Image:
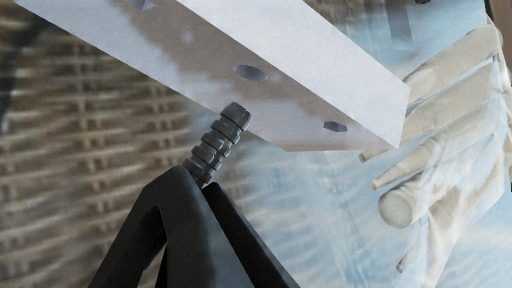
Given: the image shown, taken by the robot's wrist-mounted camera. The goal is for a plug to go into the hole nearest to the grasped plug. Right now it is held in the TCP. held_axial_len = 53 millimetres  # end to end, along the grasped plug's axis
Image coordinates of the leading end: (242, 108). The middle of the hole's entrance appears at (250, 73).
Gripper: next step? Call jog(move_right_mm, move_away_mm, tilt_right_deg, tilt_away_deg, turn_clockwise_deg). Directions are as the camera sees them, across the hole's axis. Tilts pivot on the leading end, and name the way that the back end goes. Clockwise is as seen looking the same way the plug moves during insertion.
jog(-0.6, -2.9, 20, -8, 0)
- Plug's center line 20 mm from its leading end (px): (201, 163)
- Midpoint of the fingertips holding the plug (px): (182, 186)
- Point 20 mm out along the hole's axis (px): (232, 137)
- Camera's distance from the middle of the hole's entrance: 17.2 cm
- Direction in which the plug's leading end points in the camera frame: [0.58, -0.80, 0.14]
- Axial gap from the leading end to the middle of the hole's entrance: 9.9 mm
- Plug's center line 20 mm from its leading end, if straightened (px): (224, 173)
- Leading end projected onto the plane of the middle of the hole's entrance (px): (251, 77)
